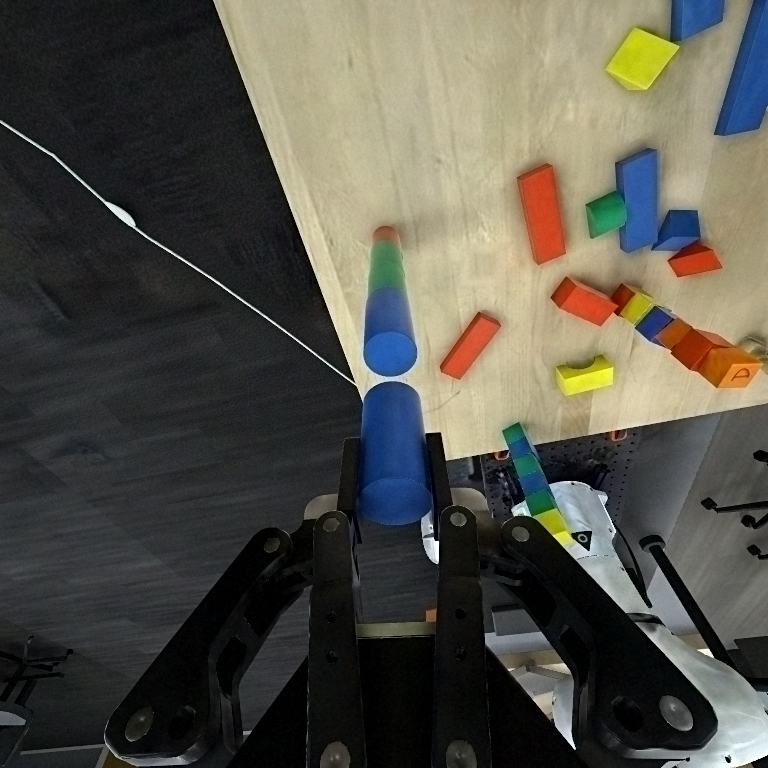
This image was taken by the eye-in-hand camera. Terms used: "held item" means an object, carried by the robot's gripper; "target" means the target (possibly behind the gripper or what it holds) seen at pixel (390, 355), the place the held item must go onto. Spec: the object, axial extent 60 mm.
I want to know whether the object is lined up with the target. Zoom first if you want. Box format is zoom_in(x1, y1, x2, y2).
zoom_in(230, 290, 510, 570)
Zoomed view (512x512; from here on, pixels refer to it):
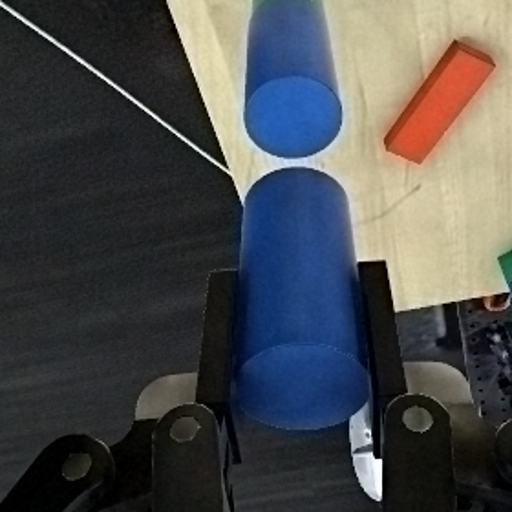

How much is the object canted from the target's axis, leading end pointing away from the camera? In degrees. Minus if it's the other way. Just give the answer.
1

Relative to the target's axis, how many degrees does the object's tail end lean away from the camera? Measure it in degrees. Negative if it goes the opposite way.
-1

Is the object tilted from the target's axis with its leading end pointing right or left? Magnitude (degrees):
1 degree right

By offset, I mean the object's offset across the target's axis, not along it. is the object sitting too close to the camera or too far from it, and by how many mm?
too far from the camera, 13.2 mm

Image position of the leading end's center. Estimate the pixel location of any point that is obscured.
(296, 208)

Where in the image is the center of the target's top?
(293, 119)

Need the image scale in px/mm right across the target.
3.4

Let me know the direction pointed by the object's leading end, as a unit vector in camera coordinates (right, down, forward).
[-0.01, -0.59, 0.80]

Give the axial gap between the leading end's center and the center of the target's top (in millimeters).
24.7

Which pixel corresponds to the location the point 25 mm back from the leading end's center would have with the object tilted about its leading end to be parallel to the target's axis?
(300, 273)

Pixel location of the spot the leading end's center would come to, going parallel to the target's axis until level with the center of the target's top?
(293, 155)
